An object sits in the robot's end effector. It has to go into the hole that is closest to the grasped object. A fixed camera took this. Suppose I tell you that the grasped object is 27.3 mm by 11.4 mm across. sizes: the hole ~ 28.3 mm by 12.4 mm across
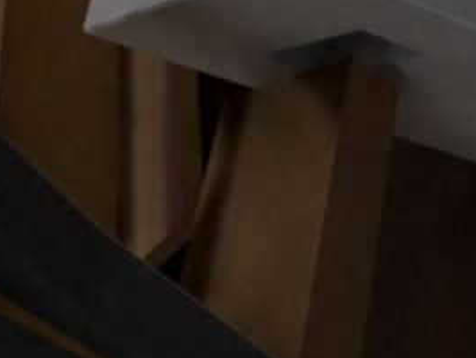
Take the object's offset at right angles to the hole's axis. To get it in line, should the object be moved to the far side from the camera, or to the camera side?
To the camera side, 4 mm.

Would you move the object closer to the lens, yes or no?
Yes

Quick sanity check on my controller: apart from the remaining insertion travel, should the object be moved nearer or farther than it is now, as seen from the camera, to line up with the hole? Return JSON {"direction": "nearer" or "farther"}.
{"direction": "nearer"}

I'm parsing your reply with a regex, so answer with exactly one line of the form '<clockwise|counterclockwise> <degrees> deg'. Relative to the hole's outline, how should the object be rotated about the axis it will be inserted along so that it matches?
counterclockwise 11.4 deg

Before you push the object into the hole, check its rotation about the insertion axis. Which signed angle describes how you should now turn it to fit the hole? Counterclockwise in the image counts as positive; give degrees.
+11.4°

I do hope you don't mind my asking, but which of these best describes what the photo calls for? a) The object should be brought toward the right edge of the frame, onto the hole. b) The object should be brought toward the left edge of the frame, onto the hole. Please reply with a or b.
a

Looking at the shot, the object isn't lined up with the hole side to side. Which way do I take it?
Right

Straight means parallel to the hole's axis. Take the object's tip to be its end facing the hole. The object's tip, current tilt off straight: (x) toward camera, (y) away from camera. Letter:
y

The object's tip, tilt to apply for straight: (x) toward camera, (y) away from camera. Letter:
x

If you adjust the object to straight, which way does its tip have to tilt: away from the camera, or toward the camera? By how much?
Toward the camera, 16.8 degrees
